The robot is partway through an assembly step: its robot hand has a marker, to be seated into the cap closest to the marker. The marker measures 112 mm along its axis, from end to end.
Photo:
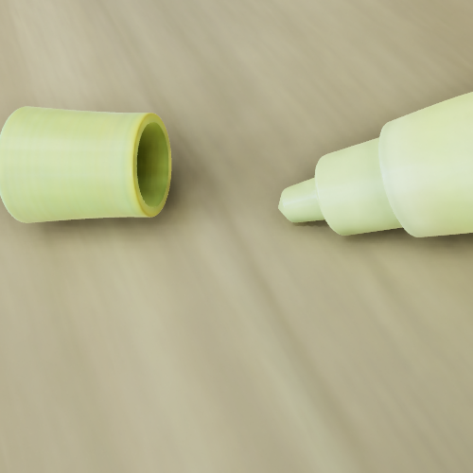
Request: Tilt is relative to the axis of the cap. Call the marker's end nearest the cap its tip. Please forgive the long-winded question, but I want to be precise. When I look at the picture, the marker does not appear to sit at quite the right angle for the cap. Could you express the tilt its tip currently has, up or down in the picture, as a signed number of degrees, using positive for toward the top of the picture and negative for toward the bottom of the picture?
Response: -13°
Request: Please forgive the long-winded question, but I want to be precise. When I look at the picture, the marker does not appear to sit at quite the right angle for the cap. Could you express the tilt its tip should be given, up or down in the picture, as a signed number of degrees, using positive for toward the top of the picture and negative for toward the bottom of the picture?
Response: +13°
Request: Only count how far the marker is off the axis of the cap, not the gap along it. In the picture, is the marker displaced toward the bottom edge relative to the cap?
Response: Yes
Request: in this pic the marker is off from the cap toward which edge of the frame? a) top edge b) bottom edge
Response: b
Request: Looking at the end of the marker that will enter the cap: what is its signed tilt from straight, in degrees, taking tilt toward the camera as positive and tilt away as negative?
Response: -14°
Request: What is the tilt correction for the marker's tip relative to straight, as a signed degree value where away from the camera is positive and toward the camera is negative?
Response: -14°
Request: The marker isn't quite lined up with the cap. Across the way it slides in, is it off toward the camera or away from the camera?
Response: away
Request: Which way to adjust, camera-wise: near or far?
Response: Near.
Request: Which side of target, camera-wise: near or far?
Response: Far.
